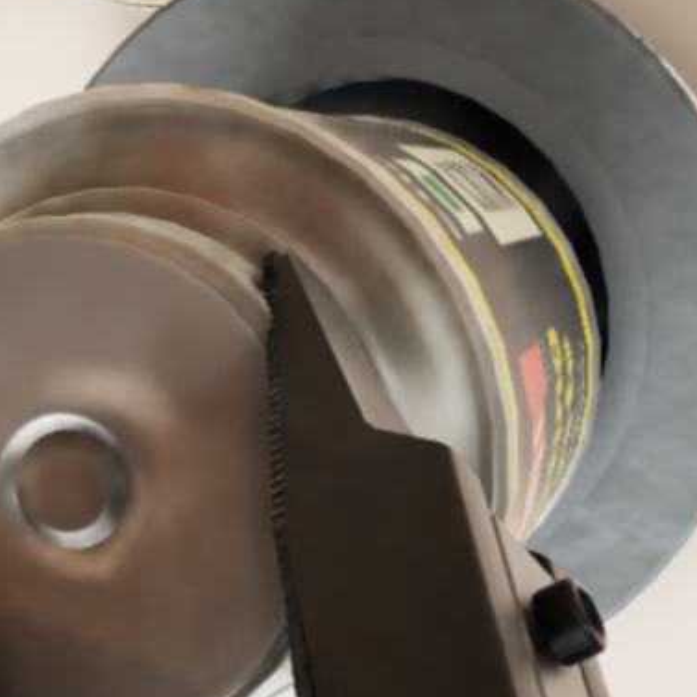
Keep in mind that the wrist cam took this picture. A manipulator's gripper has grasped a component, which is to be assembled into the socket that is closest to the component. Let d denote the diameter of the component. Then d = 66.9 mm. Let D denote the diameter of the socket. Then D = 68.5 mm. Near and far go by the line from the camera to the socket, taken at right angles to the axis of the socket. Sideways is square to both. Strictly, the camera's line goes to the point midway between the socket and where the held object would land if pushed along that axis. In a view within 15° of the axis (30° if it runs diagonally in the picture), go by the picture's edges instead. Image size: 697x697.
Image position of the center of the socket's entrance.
[360, 321]
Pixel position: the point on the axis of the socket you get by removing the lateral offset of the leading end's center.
[350, 325]
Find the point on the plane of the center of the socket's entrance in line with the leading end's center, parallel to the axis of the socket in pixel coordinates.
[364, 356]
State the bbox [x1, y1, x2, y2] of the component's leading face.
[127, 115, 601, 598]
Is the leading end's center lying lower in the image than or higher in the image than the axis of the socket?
lower
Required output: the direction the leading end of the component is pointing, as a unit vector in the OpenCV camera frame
[0.29, -0.11, 0.95]
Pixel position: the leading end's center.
[354, 361]
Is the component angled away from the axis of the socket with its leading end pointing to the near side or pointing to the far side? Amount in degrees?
far side, 1°
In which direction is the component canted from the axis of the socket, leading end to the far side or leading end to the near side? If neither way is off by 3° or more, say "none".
none
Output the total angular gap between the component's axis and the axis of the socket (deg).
1°
